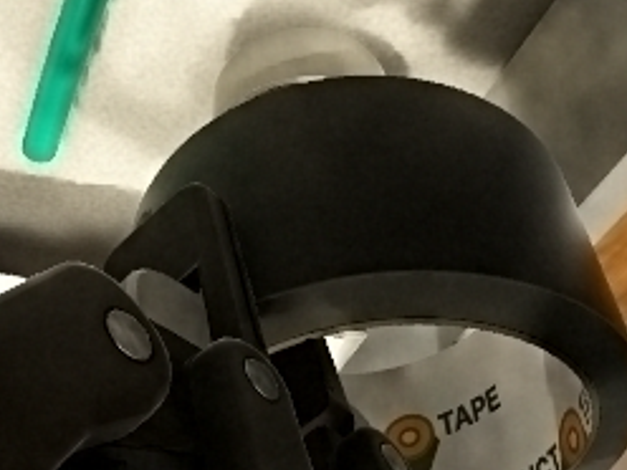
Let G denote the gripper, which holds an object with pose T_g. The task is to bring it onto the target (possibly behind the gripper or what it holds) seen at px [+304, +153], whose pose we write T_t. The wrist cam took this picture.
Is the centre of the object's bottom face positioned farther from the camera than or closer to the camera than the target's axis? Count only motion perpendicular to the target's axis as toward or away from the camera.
closer
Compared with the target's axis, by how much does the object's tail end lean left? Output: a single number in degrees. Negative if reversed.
1
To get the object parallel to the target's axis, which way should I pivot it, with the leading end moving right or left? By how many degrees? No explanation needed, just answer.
left, 1 degree
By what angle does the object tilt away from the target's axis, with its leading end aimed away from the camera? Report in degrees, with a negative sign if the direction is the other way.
4
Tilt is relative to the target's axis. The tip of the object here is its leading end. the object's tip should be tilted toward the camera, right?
yes
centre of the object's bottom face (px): (355, 266)
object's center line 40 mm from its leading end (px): (374, 424)
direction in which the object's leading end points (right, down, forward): [-0.15, -0.75, 0.64]
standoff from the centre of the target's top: 41 mm
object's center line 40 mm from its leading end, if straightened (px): (379, 431)
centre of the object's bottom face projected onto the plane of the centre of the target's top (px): (338, 141)
